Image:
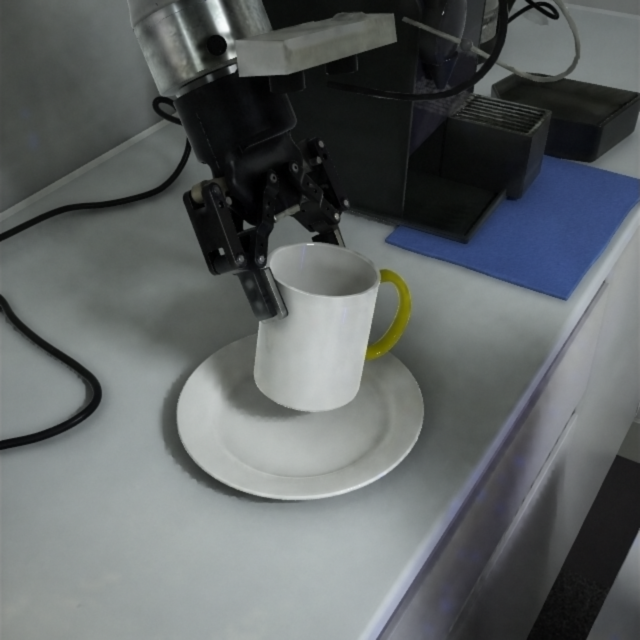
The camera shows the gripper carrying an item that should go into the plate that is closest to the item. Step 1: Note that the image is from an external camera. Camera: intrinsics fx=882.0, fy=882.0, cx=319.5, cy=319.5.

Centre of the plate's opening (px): (300, 402)
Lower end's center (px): (306, 381)
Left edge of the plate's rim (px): (181, 406)
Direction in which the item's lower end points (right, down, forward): [-0.13, 0.85, 0.51]
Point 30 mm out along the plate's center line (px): (299, 373)
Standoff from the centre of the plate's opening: 0.0147 m
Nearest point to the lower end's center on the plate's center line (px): (299, 388)
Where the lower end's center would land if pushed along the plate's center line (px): (306, 395)
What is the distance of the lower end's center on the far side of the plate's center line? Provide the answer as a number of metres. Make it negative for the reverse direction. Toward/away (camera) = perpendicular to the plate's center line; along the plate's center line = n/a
0.0081
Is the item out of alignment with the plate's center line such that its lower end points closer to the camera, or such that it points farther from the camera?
Closer
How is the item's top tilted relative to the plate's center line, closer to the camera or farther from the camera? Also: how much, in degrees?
6° farther
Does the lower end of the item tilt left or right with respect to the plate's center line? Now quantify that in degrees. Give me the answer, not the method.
8° left
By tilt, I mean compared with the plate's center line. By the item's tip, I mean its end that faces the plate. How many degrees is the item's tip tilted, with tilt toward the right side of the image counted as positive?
-8°
